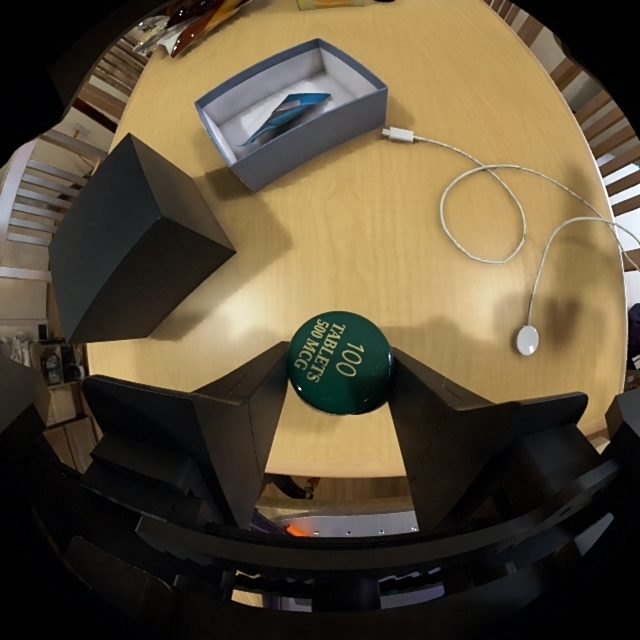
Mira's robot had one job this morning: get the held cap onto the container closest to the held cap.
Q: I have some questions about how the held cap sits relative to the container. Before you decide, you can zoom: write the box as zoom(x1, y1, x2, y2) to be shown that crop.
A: zoom(250, 280, 450, 480)
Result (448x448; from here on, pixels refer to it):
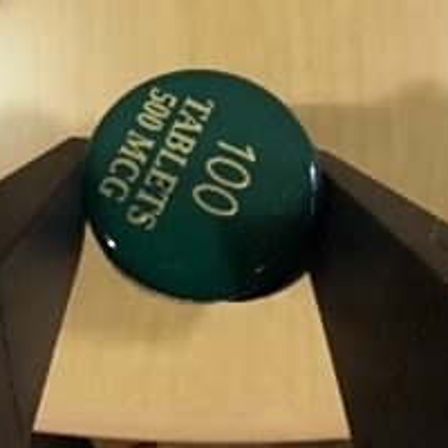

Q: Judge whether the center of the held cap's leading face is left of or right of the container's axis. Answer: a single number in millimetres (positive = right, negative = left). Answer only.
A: -7.1

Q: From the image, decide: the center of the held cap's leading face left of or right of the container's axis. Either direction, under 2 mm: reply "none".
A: Left

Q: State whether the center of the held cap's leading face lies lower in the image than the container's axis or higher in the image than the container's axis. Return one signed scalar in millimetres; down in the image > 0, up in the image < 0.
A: -9.1

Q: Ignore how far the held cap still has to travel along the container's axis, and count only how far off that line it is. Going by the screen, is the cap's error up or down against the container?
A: The error is up on the screen.

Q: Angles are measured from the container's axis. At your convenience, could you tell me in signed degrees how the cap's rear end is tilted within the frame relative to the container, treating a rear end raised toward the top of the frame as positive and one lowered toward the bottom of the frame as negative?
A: +24°

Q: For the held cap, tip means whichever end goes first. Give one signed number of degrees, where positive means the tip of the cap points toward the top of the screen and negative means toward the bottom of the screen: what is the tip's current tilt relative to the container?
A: -24
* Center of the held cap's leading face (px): (195, 201)
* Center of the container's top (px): (233, 233)
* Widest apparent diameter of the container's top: 147 px
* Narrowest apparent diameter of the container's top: 141 px
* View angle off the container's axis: 14°
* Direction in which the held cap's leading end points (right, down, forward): [-0.02, 0.41, 0.91]
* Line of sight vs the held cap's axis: 14°
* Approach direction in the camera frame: [0.16, -0.01, 0.99]
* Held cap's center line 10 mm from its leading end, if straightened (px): (189, 212)
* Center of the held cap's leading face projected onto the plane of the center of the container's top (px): (200, 190)
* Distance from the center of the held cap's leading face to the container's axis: 11.6 mm
